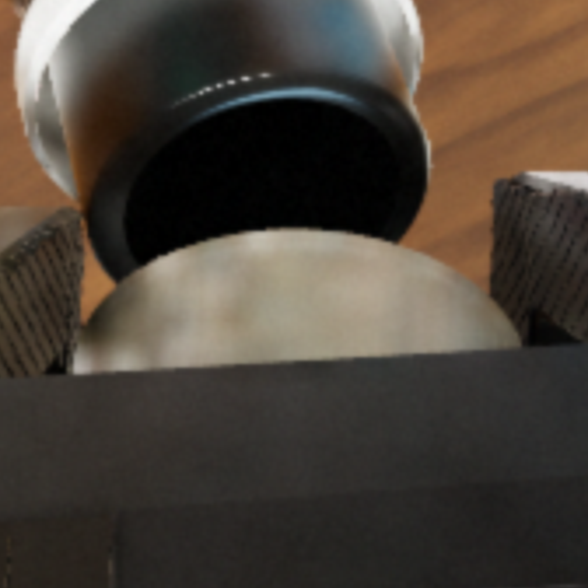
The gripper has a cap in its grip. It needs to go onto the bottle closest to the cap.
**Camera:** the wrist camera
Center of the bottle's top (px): (262, 204)
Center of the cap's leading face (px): (300, 377)
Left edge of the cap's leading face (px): (81, 400)
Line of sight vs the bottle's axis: 47°
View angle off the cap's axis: 52°
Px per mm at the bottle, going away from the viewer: 9.9
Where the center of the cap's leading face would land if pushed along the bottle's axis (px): (262, 251)
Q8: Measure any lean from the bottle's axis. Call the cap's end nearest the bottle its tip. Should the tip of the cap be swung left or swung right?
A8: It should be swung left.
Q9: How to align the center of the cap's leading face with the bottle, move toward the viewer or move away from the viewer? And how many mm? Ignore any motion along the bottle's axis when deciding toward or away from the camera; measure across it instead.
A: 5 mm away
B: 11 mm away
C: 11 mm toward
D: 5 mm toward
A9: D
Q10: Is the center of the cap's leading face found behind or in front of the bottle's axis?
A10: Behind
